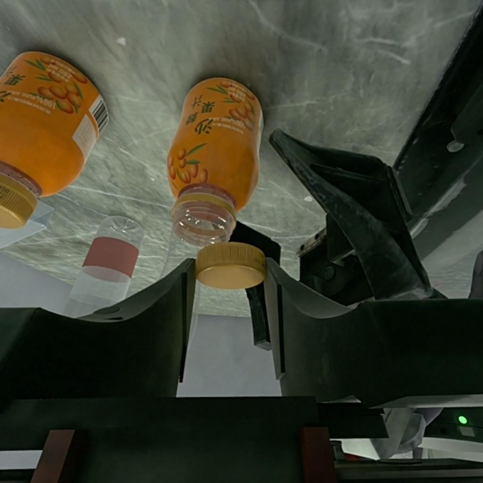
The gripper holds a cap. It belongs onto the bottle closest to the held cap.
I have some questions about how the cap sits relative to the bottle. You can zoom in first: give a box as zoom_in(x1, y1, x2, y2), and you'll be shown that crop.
zoom_in(110, 140, 310, 340)
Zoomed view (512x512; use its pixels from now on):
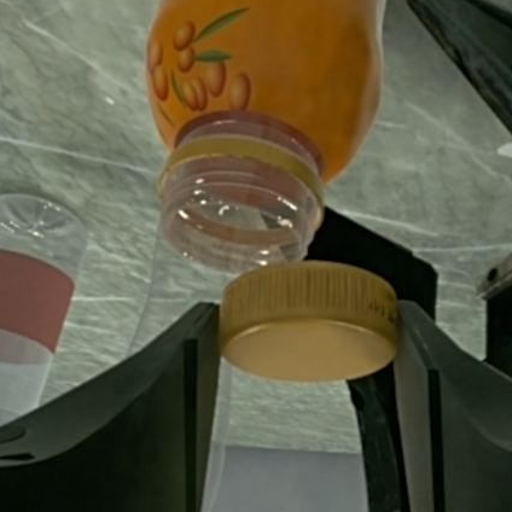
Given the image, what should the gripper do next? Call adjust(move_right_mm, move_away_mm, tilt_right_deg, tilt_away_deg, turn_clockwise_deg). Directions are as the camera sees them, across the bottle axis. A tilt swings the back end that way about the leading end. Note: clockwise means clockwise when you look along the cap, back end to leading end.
adjust(-19.4, -0.9, -5, 2, 0)
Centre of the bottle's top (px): (234,242)
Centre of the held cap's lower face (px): (309,303)
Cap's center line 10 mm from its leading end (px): (308,343)
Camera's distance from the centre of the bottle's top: 15.0 cm
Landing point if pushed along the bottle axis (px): (314,256)
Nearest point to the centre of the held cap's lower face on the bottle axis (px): (225,289)
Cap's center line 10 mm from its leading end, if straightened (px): (304,343)
